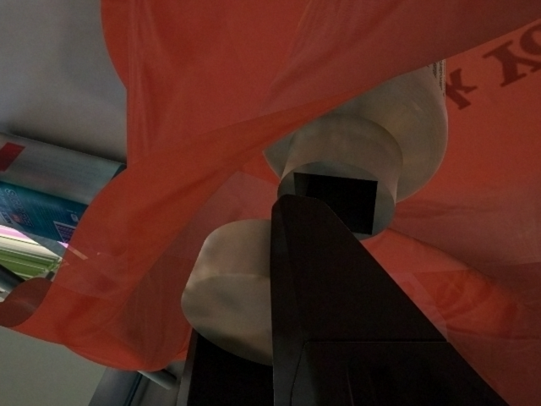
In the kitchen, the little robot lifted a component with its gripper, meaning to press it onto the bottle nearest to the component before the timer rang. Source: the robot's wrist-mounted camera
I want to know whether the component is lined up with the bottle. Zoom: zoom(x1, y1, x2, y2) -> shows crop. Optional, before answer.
zoom(140, 76, 470, 406)
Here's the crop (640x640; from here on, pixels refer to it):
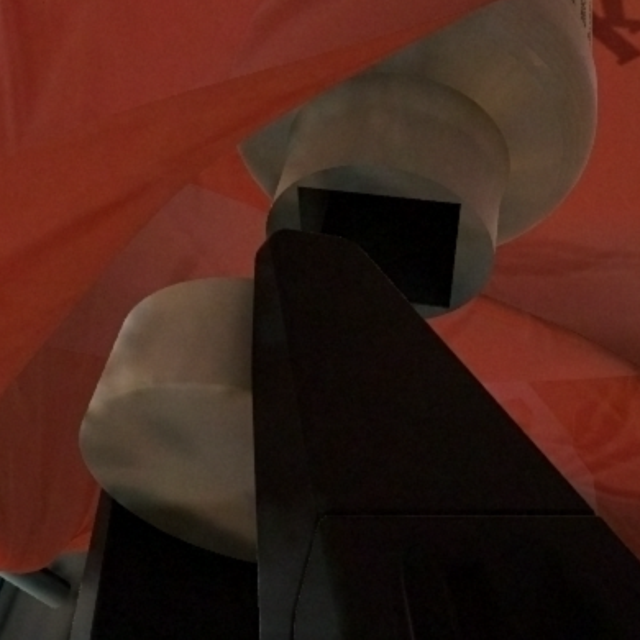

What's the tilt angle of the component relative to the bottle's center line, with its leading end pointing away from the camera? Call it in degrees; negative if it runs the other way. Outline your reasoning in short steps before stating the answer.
If it were straight, the component would be seen about 58° from end-on
It's seen about 57° from end-on
Its rear end leans 58 - 57 = 1° toward the camera, so its leading end points away from the camera
Answer: +1

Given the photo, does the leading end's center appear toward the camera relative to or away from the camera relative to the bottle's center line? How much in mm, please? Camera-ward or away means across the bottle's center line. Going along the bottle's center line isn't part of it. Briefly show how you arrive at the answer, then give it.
Leading end at (272, 385), bottle at (376, 250)
Gap along the axis ≈ 23.4 mm
Pushed straight on, it lands at (311, 246)
Its miss has a component of 11.0 px away from the camera
Scale that way ≈ 4.78 px/mm
Offset = 11.0 / 4.78 = 2.3 mm
Answer: 2.3 mm away

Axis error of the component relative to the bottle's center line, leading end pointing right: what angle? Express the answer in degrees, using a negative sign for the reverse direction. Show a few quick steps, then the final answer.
Leading end at (272, 385)
10 mm back along its center line: (253, 456)
If it were straight, that would be at (252, 456)
The difference has a component of 1.2 px right
At about 8.67 px/mm, that's 1.2 / 8.67 = 0.1 mm
Its rear end leans asin(0.1 / 10) = 1° that way, so its leading end points left
Answer: -1
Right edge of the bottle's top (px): (490, 278)
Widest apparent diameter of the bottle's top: 231 px
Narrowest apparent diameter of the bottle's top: 152 px
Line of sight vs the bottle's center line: 48°
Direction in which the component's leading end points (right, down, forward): [0.23, -0.72, 0.66]
